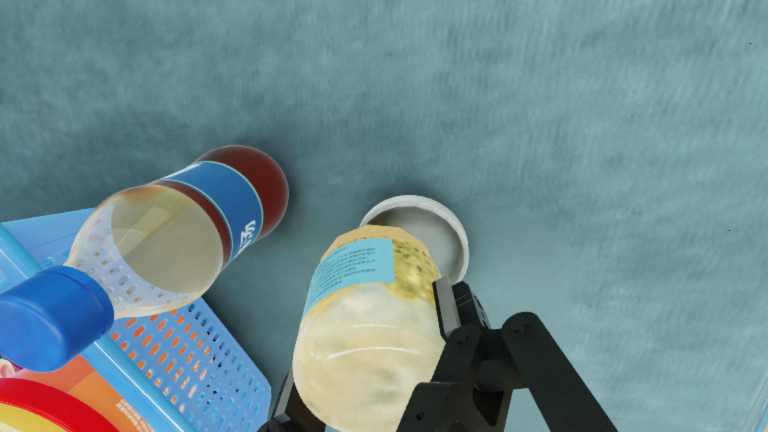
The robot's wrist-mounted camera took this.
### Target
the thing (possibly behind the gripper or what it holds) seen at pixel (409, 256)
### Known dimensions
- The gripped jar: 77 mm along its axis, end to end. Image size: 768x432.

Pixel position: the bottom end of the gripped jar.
(377, 276)

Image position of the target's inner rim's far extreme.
(396, 299)

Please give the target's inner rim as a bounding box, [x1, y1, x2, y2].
[356, 206, 463, 301]

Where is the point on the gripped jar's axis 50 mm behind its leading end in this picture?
(377, 342)

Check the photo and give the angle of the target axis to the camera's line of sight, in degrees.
28 degrees

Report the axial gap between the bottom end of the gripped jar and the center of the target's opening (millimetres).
26.8 mm

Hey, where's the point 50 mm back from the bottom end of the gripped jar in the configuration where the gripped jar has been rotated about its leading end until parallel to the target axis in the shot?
(357, 335)

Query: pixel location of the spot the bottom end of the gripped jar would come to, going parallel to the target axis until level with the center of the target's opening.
(384, 253)

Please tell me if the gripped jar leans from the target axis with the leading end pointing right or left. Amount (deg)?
left, 10 degrees

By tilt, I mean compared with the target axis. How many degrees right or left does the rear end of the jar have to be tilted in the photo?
10° left.

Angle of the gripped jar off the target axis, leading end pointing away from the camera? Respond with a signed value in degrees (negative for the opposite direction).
-1
